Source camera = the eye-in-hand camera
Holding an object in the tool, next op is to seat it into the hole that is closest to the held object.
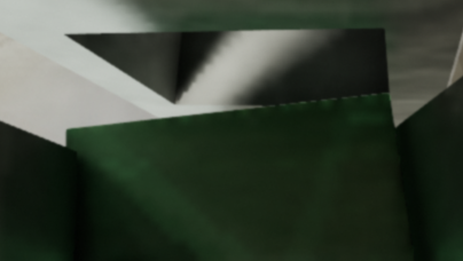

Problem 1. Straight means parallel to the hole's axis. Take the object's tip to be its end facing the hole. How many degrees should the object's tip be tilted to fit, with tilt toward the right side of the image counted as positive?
8°

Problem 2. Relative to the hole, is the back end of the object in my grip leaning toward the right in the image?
Yes

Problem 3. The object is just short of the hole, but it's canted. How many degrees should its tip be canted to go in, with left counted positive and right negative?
-8°

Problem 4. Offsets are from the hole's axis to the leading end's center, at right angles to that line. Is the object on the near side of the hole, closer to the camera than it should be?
No

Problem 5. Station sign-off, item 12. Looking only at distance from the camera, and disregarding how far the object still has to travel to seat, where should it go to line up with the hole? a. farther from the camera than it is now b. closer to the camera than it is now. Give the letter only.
b
